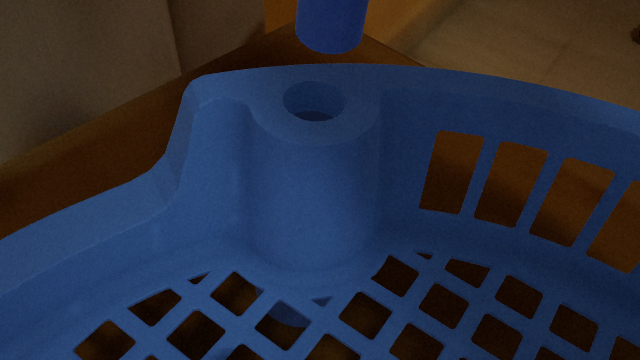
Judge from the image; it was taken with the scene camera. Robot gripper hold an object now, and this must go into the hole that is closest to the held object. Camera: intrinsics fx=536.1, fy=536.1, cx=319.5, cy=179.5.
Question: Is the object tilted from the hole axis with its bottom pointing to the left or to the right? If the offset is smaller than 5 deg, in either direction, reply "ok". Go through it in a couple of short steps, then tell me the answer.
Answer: Bottom at (328,35)
10 mm back along its center line: (332,2)
If it were straight, that would be at (331,1)
The difference has a component of 1.6 px to the right
At about 3.92 px/mm, that's 1.6 / 3.92 = 0.4 mm
Its back end leans asin(0.4 / 10) = 2° that way, so its bottom points to the left
Answer: ok

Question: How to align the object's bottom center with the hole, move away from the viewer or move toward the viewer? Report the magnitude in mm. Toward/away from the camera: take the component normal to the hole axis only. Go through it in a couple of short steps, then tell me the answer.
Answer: Bottom at (328,35), hole at (314,100)
Gap along the axis ≈ 21.3 mm
Pushed straight in, it lands at (323,98)
Its miss has a component of 2.8 px away from the viewer
Scale that way ≈ 2.12 px/mm
Offset = 2.8 / 2.12 = 1.3 mm
Answer: Toward, 1.3 mm
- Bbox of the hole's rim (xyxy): [283, 81, 345, 121]
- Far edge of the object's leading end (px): (329,16)
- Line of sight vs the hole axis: 51 deg
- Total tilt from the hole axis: 4 deg
